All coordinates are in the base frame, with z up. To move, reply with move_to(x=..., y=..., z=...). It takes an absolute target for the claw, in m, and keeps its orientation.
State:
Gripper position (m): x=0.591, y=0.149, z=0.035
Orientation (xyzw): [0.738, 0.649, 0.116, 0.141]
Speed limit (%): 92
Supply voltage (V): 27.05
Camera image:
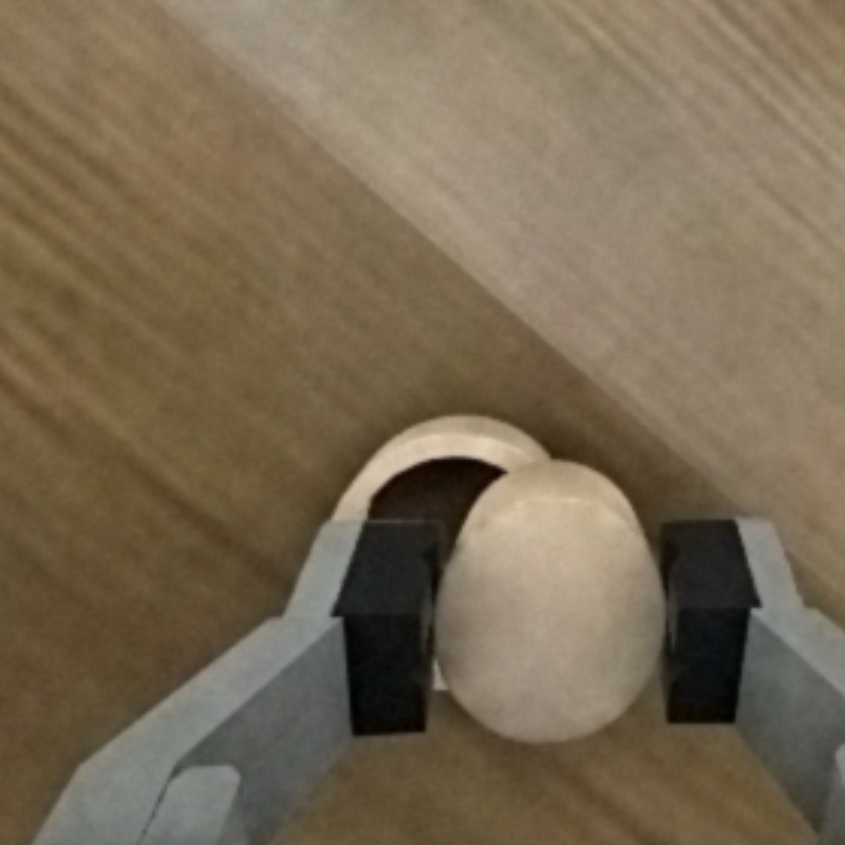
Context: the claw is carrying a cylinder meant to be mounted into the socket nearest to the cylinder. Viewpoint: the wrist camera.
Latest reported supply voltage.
27.05 V

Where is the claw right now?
x=0.591, y=0.149, z=0.035
